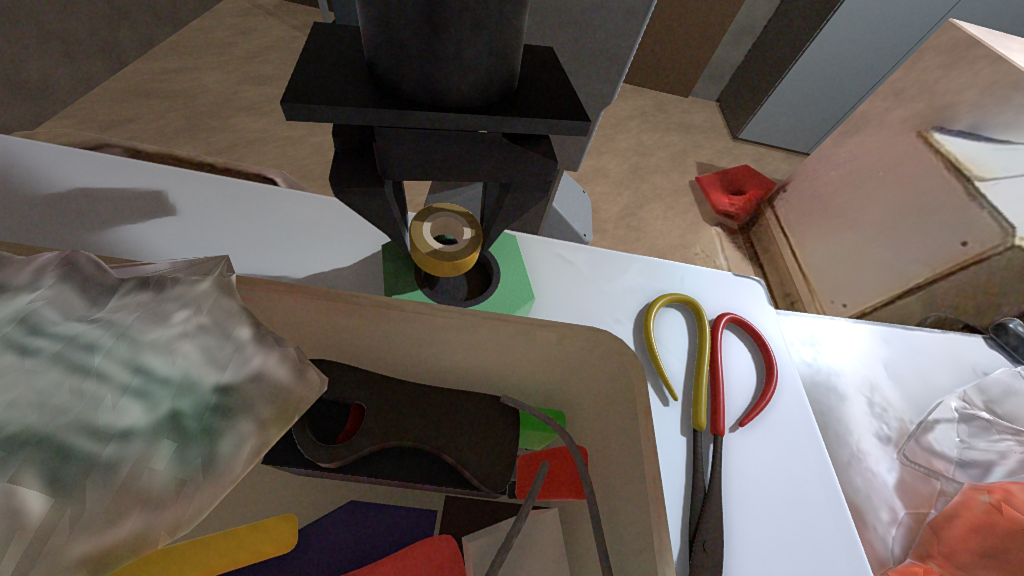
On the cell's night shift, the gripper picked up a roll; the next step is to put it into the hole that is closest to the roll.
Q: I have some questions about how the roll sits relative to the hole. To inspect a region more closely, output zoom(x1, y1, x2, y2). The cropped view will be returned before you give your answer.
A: zoom(360, 170, 540, 350)
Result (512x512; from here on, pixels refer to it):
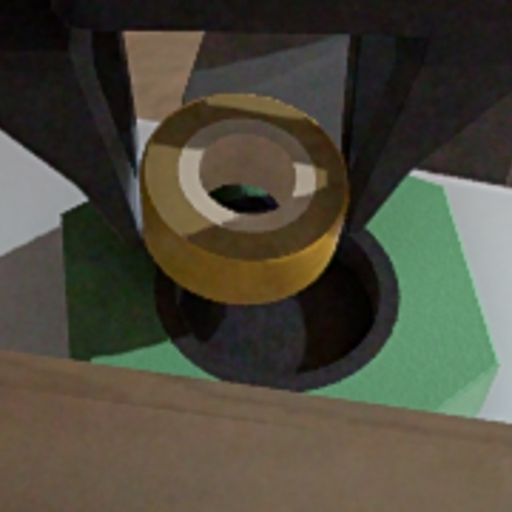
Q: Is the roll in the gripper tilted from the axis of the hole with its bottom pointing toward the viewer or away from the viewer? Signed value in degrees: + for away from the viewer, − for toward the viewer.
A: 7
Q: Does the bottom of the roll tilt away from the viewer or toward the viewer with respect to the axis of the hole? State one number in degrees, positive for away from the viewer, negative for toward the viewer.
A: 7
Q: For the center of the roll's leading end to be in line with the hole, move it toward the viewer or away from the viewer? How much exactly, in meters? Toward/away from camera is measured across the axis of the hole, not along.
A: Toward, 0.0134 m
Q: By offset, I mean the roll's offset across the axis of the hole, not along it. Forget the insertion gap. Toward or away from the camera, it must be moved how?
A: Toward the camera
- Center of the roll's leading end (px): (240, 221)
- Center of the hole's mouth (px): (279, 287)
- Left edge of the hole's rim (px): (175, 281)
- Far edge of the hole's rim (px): (282, 209)
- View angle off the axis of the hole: 35°
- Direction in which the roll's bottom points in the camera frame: [-0.25, 0.43, 0.87]
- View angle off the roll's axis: 32°
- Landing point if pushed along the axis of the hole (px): (240, 237)
